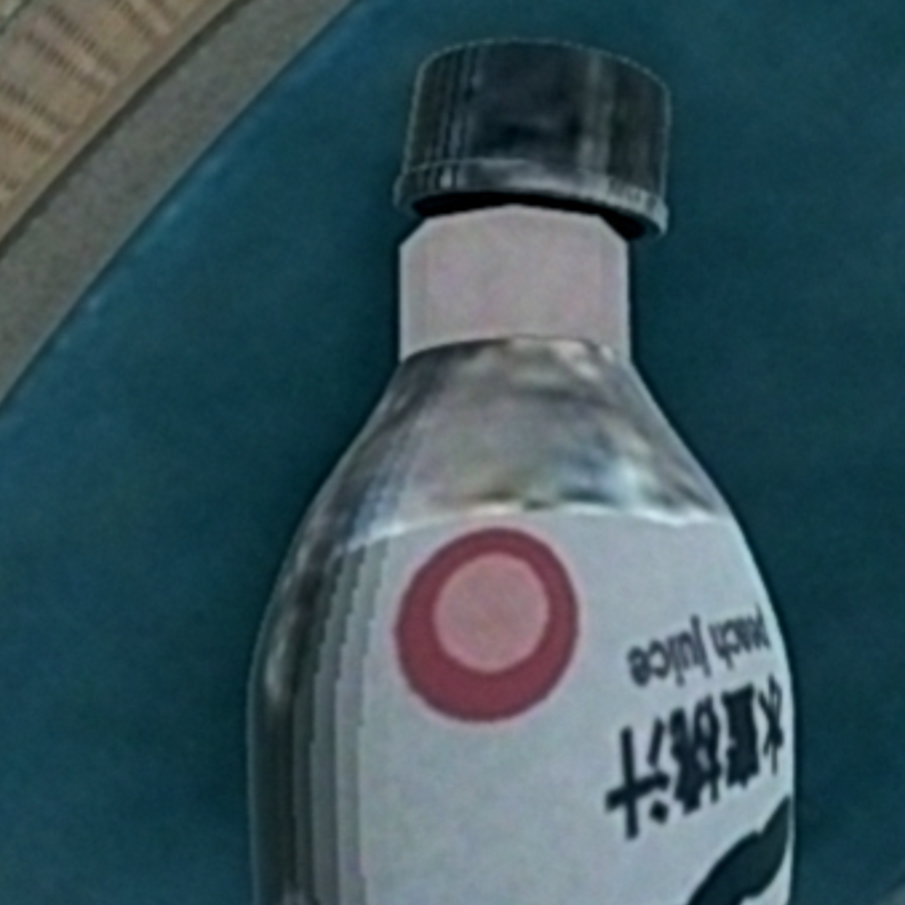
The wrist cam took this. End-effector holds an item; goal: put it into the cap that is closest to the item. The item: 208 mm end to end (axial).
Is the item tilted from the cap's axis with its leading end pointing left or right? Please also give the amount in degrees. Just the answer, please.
7° left
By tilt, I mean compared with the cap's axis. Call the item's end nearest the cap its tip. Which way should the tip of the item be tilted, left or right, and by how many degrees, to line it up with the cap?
Right, 7 degrees
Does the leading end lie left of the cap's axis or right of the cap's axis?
left
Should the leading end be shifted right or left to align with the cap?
right
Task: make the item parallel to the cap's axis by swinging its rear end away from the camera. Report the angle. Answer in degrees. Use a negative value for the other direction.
8
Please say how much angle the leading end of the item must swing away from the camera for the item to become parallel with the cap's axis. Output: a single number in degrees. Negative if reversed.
-8
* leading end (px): (513, 243)
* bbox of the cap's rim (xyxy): [411, 189, 647, 243]
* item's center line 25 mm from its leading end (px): (516, 434)
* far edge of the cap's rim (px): (526, 239)
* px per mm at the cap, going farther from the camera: 1.6
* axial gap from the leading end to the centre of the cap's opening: 3.1 mm
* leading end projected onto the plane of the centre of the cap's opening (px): (516, 219)
